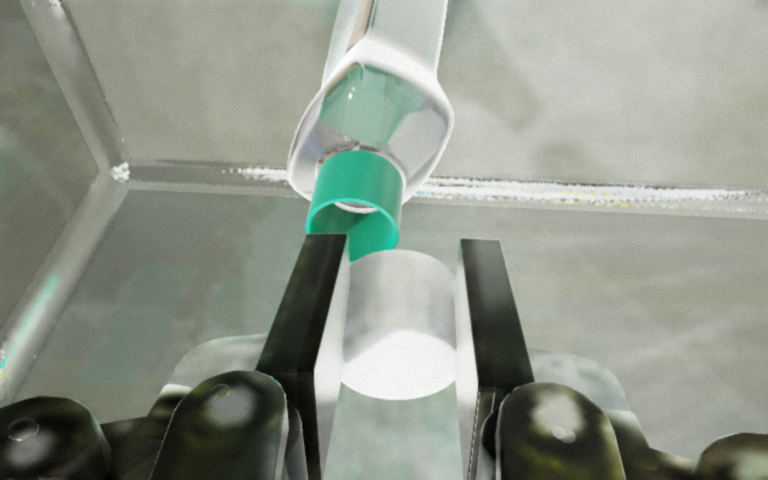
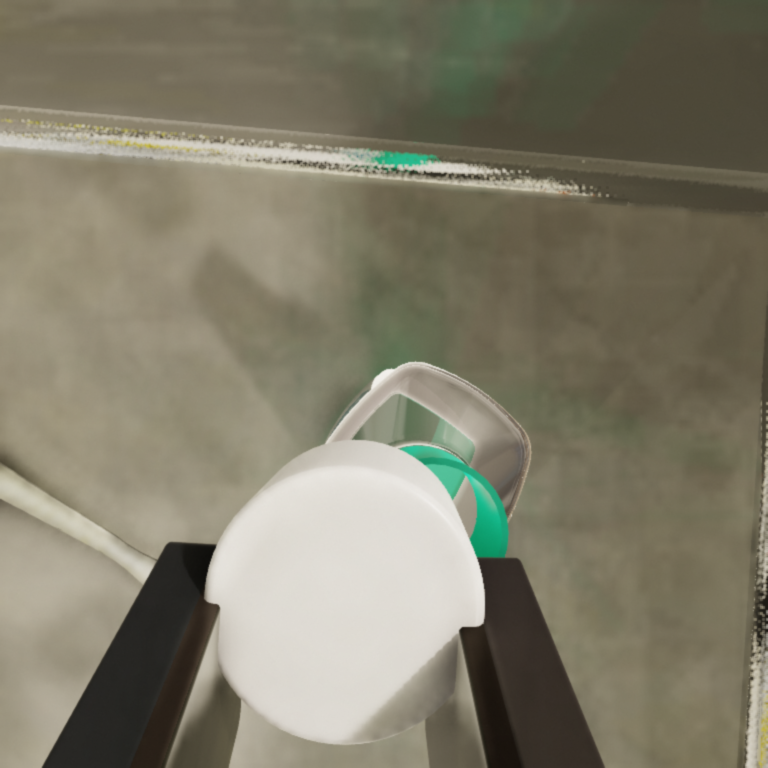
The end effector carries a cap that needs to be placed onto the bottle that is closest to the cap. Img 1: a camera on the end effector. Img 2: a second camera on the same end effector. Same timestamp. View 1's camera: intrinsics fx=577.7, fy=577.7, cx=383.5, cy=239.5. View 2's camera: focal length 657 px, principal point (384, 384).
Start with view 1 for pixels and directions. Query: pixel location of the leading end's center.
(396, 289)

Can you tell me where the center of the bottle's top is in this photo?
(352, 233)

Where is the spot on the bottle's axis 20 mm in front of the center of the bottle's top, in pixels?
(340, 308)

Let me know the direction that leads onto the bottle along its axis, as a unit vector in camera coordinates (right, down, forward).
[0.08, -0.73, 0.68]

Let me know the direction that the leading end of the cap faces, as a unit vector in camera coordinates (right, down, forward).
[0.00, -0.71, 0.70]

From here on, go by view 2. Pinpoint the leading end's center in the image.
(355, 547)

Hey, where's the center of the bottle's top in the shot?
(432, 534)

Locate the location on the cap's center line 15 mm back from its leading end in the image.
(346, 595)

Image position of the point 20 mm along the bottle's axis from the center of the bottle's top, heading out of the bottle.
(460, 581)

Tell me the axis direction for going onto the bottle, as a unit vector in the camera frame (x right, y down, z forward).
[-0.07, 0.00, 1.00]

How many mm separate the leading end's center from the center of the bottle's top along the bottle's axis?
13.6 mm

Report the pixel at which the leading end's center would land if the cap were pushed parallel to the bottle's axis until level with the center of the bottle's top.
(353, 520)

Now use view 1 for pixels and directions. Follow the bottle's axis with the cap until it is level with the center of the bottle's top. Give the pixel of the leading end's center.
(400, 239)

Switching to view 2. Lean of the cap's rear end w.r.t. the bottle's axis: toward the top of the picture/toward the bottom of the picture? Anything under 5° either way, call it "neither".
neither

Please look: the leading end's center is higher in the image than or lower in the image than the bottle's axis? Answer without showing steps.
Higher

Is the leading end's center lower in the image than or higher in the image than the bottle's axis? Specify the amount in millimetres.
Higher, 2.0 mm

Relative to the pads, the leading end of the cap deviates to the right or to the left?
Right
